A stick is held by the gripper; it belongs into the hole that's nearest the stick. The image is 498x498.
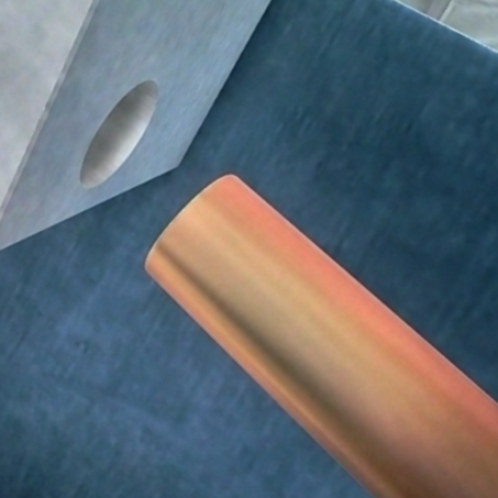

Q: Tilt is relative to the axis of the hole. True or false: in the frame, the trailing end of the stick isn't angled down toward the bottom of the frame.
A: False

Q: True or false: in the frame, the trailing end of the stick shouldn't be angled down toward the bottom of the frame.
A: True

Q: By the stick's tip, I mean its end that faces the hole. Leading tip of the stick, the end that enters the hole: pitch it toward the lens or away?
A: Toward the lens

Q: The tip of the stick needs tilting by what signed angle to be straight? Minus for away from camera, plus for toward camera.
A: +2°

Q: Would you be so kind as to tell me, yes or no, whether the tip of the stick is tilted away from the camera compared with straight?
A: Yes

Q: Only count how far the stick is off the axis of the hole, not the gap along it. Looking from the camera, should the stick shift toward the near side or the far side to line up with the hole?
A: Far side

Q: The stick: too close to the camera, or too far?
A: Too close

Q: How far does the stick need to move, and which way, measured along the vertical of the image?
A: 6.4 mm toward the top

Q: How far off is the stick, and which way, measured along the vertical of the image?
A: 6.4 mm toward the bottom

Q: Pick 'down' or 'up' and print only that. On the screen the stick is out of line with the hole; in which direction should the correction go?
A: up
